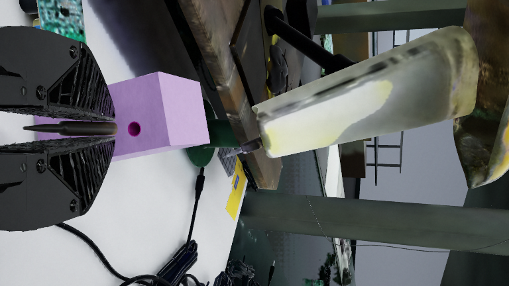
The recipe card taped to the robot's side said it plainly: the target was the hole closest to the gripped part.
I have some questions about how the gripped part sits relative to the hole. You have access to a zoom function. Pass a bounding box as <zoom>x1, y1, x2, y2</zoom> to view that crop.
<zoom>50, 70, 180, 200</zoom>
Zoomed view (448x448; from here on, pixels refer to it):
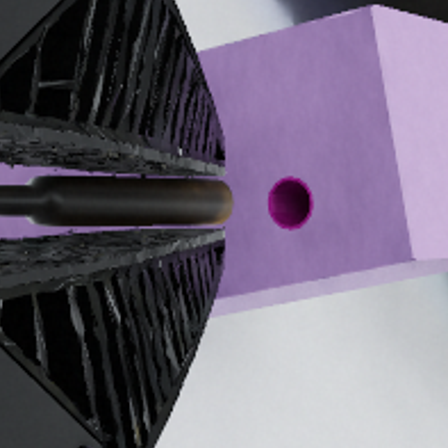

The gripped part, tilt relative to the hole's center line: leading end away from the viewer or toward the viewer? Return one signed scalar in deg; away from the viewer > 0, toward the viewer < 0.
-13.4

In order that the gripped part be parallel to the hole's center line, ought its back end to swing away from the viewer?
No

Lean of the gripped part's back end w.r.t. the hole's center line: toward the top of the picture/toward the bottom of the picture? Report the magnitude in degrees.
Down, 0.3°

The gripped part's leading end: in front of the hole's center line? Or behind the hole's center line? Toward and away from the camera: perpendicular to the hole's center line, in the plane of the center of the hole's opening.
In front

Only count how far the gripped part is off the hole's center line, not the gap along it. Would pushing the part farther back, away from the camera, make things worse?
No
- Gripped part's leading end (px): (218, 202)
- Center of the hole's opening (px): (290, 203)
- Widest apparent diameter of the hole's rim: 47 px
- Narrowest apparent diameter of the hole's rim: 39 px
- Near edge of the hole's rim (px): (310, 203)
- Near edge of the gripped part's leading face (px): (234, 202)
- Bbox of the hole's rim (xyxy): [270, 179, 310, 226]
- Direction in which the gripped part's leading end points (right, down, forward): [0.52, -0.02, 0.85]
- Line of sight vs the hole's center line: 34.4°
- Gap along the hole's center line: 20.6 mm
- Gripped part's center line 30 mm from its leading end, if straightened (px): (65, 200)
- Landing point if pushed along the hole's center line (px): (301, 203)
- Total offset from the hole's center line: 2.0 mm
